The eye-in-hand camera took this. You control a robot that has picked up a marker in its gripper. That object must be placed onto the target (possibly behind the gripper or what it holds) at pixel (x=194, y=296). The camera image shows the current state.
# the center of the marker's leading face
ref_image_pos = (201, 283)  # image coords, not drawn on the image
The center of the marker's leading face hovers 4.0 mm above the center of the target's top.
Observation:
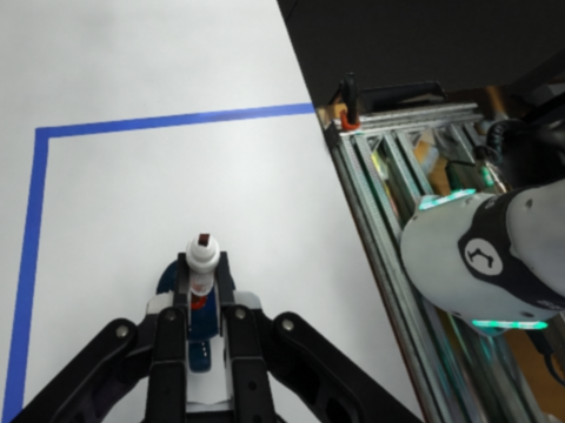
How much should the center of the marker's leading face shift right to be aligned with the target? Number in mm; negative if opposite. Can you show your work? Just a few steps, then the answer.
Leading end at (201, 283), target at (194, 296)
Gap along the axis ≈ 4.0 mm
Pushed straight on, it lands at (201, 283)
Its miss has a component of 6.3 px right
Scale that way ≈ 1.29 px/mm
Offset = 6.3 / 1.29 = 4.9 mm
Answer: -4.9

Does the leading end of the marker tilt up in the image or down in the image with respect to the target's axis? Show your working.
Leading end at (201, 283)
50 mm back along its center line: (202, 268)
If it were straight, that would be at (201, 280)
The difference has a component of 11.5 px up in the image
At about 1.73 px/mm, that's 11.5 / 1.73 = 6.6 mm
Its rear end leans asin(6.6 / 50) = 8° that way, so its leading end points down in the image
Answer: down

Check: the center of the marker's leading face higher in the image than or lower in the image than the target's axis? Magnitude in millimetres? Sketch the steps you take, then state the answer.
Leading end at (201, 283), target at (194, 296)
Gap along the axis ≈ 4.0 mm
Pushed straight on, it lands at (201, 283)
Its miss has a component of 13.0 px up in the image
Scale that way ≈ 1.4 px/mm
Offset = 13.0 / 1.4 = 9.3 mm
Answer: higher, 9.3 mm
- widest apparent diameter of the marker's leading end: 25 px
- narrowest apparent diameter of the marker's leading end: 23 px
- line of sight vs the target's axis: 1 degree
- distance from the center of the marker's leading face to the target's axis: 10.5 mm
